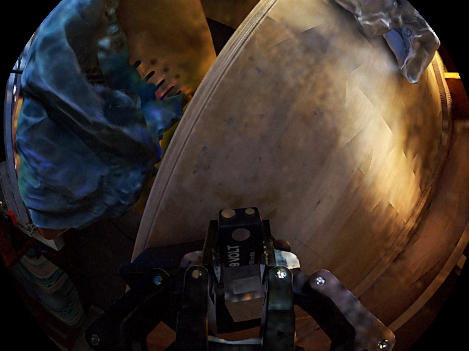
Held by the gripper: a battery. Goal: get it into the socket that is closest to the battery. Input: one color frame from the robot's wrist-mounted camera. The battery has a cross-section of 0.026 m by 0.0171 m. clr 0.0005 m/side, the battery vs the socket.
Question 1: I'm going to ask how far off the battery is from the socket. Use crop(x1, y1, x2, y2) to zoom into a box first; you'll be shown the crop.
crop(190, 180, 330, 320)
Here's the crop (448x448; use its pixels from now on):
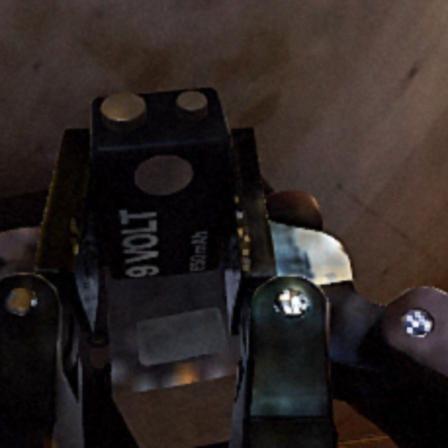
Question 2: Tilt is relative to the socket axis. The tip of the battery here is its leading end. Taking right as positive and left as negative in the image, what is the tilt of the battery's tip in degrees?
-6.6°
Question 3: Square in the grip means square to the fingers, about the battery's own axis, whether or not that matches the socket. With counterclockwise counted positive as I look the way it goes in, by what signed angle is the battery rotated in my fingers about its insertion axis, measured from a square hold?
7.0°
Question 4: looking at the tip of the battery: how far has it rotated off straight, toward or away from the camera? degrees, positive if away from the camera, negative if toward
+9.1°
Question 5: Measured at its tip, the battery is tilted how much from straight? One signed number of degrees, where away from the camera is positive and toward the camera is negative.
+9.1°
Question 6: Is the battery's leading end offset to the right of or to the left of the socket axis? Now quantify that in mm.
1 mm right
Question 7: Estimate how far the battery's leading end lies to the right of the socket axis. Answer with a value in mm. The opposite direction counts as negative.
1
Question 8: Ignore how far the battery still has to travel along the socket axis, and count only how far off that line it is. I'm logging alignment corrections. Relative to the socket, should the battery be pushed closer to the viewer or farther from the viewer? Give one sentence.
It should be pushed farther from the viewer.
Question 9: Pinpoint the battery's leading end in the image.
x=162, y=251
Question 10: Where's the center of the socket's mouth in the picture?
x=180, y=336
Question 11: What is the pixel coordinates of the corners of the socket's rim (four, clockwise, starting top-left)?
x=135, y=321, x=218, y=305, x=229, y=349, x=140, y=366
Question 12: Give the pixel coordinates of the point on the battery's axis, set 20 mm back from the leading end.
x=160, y=199
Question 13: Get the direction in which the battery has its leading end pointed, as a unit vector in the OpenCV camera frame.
[0.04, 0.89, 0.45]
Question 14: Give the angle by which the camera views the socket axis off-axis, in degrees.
34.3
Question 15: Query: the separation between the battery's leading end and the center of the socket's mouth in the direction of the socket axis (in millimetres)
49
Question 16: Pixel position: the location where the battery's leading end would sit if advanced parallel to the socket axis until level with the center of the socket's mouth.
x=187, y=352
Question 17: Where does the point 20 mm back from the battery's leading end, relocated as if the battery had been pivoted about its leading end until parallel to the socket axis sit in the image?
x=147, y=192
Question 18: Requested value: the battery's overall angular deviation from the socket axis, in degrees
11.2
